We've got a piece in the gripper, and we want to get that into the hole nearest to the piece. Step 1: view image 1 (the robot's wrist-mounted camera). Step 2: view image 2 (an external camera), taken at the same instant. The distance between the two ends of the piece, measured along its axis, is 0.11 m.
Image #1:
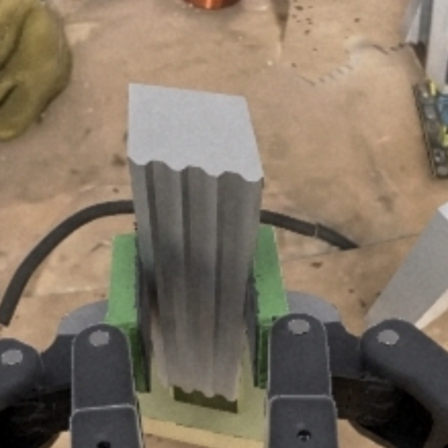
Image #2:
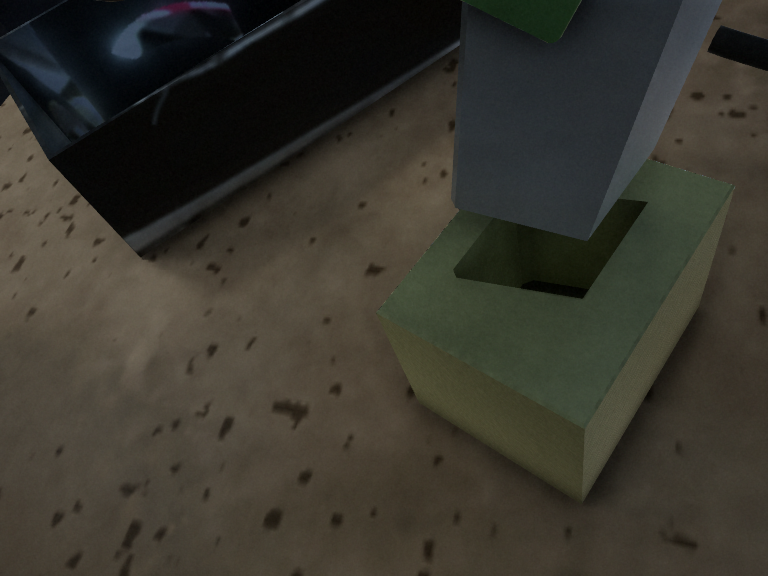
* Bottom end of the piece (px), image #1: [194, 359]
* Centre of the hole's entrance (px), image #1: [204, 371]
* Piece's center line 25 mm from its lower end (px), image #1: [193, 326]
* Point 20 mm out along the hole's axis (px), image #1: [204, 358]
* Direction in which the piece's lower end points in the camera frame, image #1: [0.03, 0.78, 0.62]
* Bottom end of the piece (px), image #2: [552, 175]
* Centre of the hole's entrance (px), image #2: [548, 238]
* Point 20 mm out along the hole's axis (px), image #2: [544, 176]
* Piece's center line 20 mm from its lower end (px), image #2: [571, 102]
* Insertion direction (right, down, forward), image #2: [0.24, 0.55, 0.80]
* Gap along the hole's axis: 16.6 mm
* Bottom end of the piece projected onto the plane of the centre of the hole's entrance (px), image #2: [554, 226]
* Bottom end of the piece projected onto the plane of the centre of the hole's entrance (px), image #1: [195, 370]
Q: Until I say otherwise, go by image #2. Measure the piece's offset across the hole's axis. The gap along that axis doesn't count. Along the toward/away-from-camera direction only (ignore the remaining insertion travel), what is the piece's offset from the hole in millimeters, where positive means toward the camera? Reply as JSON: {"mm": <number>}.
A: {"mm": -3.4}
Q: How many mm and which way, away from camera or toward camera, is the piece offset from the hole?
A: 3.4 mm away from the camera.
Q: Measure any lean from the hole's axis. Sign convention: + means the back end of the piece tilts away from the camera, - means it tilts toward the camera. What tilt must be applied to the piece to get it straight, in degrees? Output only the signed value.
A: +4
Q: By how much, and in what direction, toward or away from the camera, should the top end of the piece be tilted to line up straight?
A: 4° away from the camera
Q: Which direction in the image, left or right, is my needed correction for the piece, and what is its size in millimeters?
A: Left, 1.4 mm
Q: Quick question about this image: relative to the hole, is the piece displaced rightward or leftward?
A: It's displaced rightward.
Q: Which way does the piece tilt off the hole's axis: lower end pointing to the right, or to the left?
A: Left
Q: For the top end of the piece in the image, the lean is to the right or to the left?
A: right
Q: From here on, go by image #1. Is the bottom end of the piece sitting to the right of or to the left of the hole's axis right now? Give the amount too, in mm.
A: 3.7 mm left
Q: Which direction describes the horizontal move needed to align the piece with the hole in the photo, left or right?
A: Right
